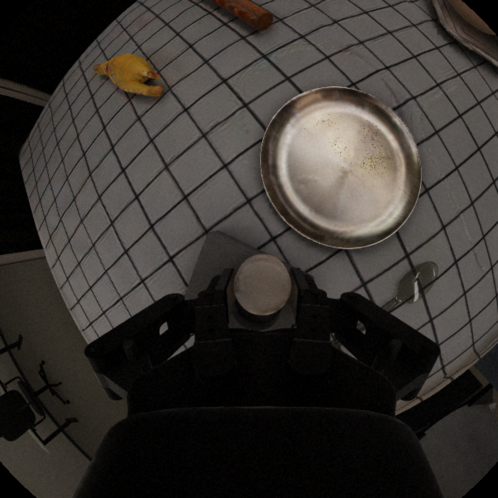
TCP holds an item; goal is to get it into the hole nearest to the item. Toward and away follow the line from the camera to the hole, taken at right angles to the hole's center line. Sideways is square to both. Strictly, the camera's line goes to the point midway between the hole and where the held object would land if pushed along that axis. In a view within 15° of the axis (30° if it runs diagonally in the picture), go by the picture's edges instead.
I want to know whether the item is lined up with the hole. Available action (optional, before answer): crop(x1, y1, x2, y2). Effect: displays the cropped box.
crop(140, 170, 320, 350)
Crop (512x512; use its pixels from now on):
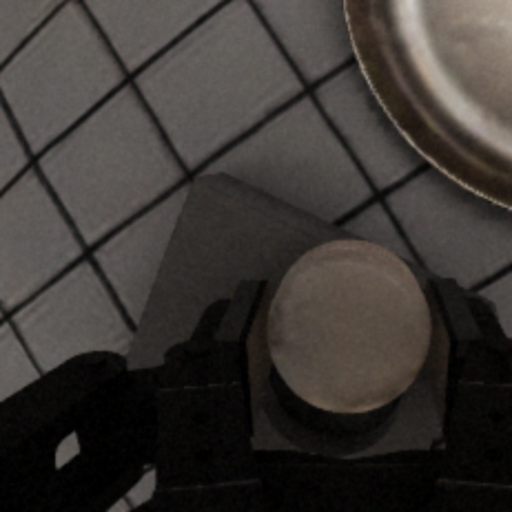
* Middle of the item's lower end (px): [348, 315]
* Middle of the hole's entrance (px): [328, 388]
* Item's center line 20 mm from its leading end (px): [348, 338]
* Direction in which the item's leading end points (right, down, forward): [0.06, -0.12, 0.99]
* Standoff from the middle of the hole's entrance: 8 mm
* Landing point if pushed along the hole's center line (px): [353, 307]
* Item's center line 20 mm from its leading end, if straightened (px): [334, 340]
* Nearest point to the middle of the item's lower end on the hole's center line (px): [322, 399]
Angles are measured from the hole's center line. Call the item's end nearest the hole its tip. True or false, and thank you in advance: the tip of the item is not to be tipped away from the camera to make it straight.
True
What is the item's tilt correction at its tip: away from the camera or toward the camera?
The tip needs 5.2° toward the camera.
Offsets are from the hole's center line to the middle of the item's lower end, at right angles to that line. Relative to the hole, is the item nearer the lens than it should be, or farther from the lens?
Nearer
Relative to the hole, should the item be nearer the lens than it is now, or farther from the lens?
Farther
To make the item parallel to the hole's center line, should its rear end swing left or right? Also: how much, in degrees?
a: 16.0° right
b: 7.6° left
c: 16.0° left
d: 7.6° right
b
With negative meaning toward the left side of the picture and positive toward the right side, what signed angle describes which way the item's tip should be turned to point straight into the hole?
+7.6°
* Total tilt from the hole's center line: 9.2°
